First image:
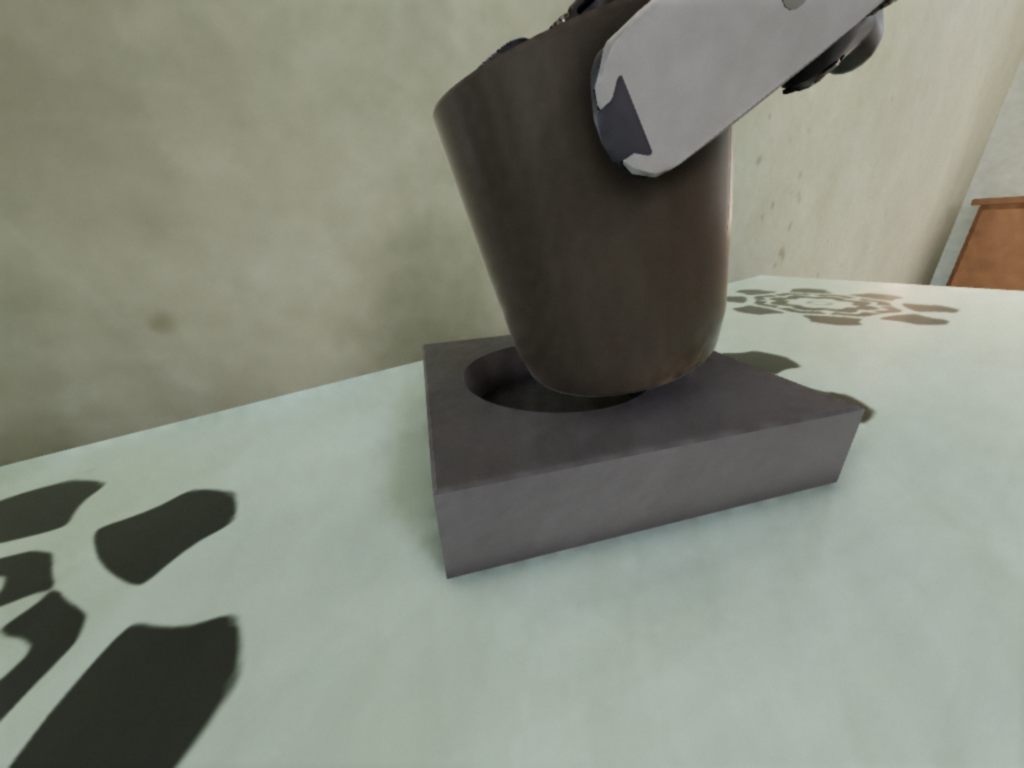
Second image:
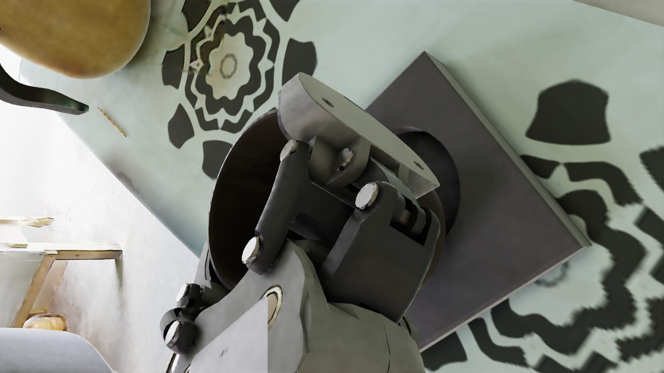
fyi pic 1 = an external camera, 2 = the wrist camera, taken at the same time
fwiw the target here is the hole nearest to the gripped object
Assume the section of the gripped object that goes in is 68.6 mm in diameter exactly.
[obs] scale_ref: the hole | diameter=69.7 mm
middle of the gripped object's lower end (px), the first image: [615, 347]
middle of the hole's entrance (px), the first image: [554, 369]
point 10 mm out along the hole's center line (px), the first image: [554, 344]
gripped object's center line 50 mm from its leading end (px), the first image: [589, 196]
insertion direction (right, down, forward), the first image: [0.04, 0.92, 0.40]
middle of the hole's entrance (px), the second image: [394, 193]
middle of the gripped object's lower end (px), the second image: [391, 235]
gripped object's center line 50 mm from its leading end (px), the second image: [315, 214]
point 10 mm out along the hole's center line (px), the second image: [384, 192]
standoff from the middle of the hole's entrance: 9.2 mm
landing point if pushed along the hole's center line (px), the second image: [400, 235]
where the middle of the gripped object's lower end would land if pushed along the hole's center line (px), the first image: [613, 371]

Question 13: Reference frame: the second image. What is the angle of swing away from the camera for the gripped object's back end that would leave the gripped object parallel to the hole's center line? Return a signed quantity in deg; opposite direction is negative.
-11

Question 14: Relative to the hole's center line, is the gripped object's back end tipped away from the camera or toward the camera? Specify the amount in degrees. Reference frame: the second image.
away, 11°

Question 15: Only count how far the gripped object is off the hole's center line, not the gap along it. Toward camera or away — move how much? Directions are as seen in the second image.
4.2 mm away from the camera.

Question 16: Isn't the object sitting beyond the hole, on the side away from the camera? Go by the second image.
No
